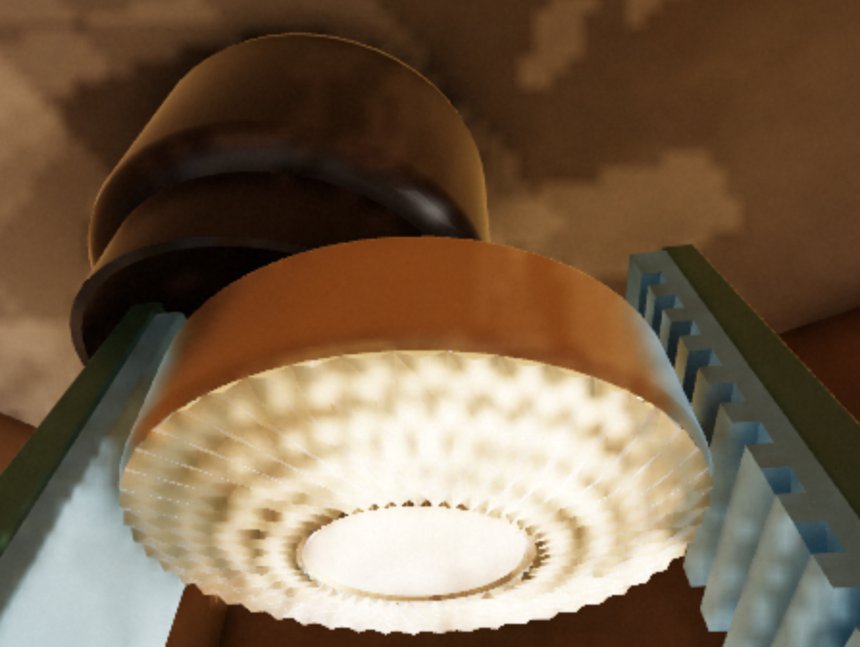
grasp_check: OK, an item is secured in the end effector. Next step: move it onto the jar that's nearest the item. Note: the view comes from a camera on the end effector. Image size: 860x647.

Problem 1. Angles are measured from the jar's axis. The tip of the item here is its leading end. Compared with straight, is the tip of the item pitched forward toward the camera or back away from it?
The tip is pitched back away from the camera.
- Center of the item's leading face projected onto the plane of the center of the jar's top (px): [416, 381]
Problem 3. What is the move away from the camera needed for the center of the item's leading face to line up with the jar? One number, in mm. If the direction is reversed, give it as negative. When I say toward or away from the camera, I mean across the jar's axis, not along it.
3.3
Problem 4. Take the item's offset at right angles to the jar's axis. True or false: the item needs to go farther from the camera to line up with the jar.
True
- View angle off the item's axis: 57°
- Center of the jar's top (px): [273, 378]
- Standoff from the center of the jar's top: 5.9 mm
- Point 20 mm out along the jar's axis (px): [226, 558]
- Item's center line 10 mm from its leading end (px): [415, 518]
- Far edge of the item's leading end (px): [382, 535]
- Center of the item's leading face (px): [414, 427]
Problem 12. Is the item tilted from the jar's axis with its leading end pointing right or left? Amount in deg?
2° left
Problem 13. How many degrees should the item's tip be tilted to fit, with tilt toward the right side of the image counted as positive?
2°
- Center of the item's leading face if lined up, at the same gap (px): [262, 423]
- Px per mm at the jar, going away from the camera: 4.5
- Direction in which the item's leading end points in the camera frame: [0.00, -0.63, 0.77]
